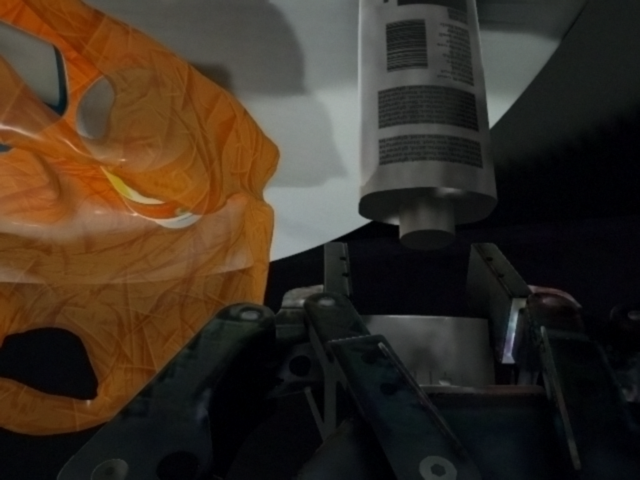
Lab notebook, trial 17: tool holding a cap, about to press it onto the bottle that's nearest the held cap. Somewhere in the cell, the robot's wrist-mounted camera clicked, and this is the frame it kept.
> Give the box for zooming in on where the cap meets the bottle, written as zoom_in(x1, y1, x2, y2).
zoom_in(330, 230, 560, 460)
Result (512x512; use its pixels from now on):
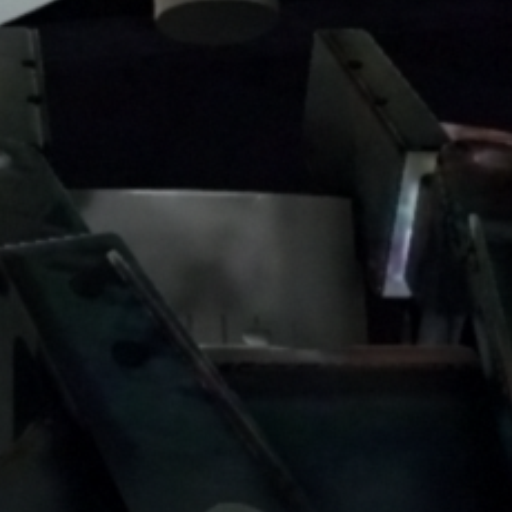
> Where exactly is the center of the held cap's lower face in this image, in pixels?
(183, 201)
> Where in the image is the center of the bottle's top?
(217, 22)
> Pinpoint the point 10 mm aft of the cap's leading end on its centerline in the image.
(185, 274)
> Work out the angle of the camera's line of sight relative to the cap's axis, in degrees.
84
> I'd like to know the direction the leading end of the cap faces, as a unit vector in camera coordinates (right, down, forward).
[0.02, -0.96, 0.26]
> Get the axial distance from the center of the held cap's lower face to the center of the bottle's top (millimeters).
27
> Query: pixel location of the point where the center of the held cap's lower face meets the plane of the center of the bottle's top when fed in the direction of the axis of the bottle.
(177, 23)
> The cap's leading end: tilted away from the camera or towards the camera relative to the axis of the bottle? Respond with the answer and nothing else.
towards
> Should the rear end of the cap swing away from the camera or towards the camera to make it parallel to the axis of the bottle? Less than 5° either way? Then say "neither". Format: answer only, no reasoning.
towards
